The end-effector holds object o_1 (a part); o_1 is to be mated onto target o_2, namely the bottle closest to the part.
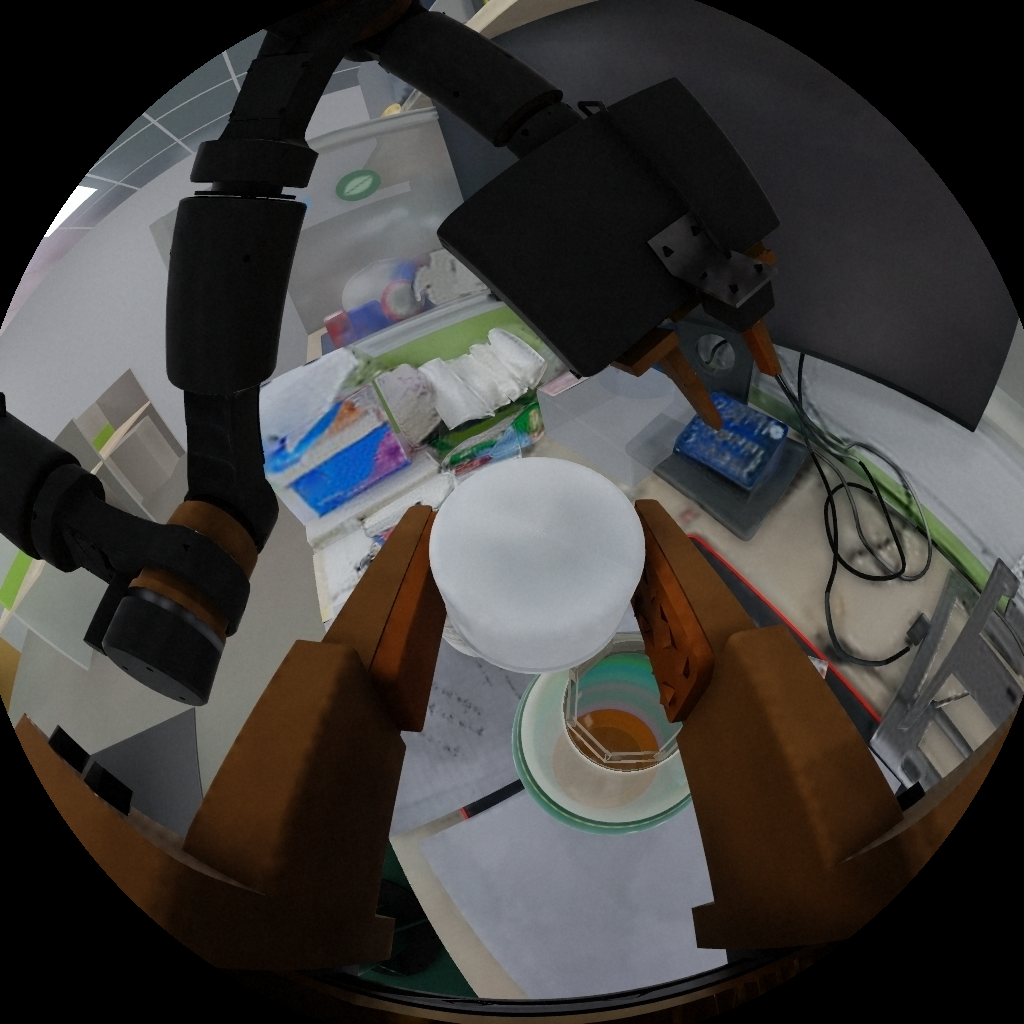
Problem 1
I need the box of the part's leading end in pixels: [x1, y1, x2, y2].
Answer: [445, 512, 627, 675]
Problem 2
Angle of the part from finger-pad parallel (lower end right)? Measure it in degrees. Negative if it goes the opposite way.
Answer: 0
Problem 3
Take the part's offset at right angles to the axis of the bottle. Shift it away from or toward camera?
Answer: Toward
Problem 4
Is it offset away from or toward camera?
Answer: Away
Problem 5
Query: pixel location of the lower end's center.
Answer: (536, 585)
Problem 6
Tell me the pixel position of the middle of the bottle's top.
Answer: (635, 692)
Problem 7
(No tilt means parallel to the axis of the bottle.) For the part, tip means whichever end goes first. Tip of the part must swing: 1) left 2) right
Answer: 2
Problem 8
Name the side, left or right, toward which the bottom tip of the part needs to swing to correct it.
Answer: right
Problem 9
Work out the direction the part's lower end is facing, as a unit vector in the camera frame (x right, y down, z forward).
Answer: [0.05, 0.61, 0.79]
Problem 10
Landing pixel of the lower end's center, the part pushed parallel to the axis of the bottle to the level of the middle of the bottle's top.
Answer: (545, 615)
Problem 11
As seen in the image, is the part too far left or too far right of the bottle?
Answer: Too far left
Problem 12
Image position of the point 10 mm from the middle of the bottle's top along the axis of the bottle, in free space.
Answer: (642, 676)
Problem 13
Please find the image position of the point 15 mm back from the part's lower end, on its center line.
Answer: (537, 534)
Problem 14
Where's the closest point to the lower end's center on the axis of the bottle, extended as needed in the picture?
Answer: (643, 674)
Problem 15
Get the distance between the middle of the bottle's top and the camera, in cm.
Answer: 6.7 cm
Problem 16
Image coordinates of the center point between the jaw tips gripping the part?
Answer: (534, 537)
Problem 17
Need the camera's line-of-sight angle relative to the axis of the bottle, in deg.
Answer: 15 degrees
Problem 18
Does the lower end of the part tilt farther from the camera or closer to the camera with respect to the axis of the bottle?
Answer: Farther
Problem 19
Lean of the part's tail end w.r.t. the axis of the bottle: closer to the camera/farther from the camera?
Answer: Closer
